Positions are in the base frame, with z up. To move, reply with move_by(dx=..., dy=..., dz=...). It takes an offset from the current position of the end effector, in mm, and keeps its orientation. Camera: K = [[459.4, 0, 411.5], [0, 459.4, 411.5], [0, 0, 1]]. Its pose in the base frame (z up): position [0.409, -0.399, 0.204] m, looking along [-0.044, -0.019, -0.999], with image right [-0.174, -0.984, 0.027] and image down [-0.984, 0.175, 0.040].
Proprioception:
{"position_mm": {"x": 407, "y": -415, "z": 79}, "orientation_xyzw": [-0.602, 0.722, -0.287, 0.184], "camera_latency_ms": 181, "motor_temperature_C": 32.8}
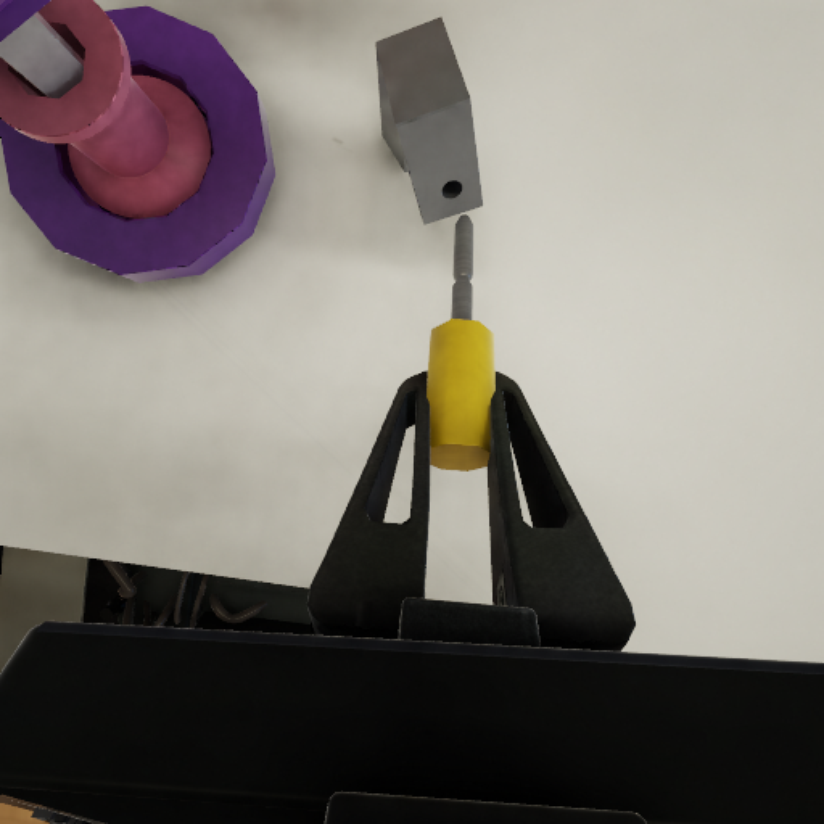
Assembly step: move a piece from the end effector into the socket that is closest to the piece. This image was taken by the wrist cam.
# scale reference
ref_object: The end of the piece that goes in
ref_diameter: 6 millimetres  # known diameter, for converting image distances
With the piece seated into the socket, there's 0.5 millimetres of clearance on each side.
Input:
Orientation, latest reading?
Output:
[-0.602, 0.722, -0.287, 0.184]

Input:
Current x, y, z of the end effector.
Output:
{"x": 407, "y": -415, "z": 79}

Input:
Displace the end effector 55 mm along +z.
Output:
move_by(dx=0, dy=0, dz=55)

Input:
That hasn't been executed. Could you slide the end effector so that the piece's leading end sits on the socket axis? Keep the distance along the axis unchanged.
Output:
move_by(dx=1, dy=2, dz=1)
